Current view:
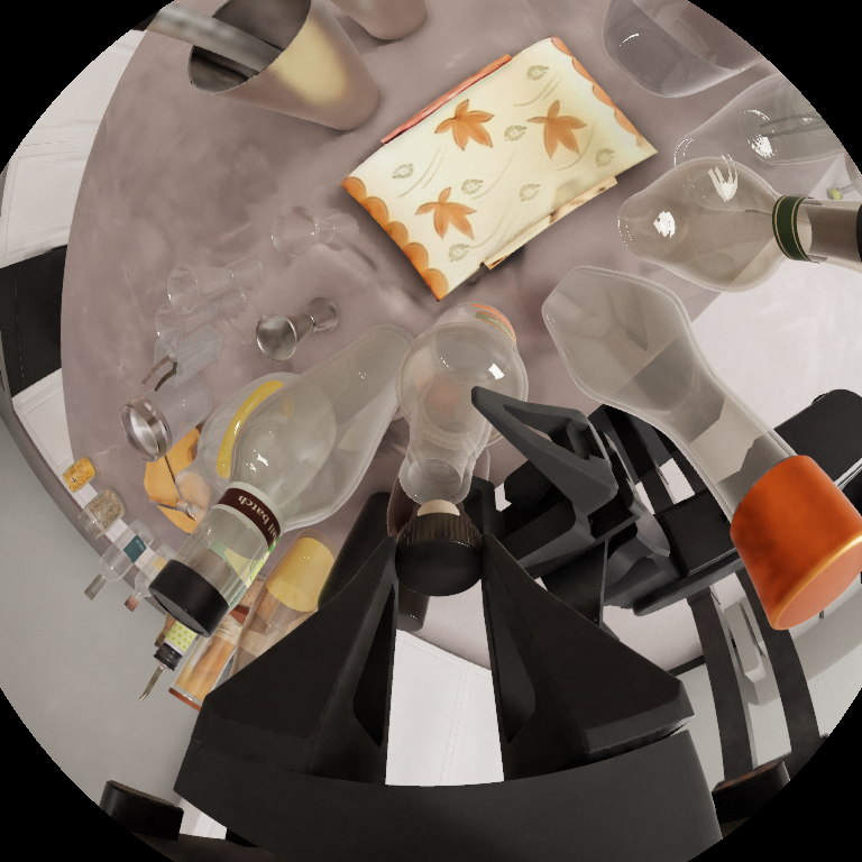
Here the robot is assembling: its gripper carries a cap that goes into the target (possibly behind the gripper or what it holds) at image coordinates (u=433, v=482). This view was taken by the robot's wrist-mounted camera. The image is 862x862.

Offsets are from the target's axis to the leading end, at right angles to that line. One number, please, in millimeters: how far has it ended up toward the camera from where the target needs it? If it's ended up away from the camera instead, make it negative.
+1.7 mm
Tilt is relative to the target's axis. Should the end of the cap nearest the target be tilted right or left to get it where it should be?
right
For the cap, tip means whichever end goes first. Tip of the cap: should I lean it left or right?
Right.
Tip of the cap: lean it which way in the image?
Right
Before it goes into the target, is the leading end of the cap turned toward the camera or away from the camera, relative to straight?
away
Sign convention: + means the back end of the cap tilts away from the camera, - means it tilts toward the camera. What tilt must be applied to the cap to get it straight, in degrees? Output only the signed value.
+6
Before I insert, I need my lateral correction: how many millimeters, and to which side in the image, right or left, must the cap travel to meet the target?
5.0 mm, left
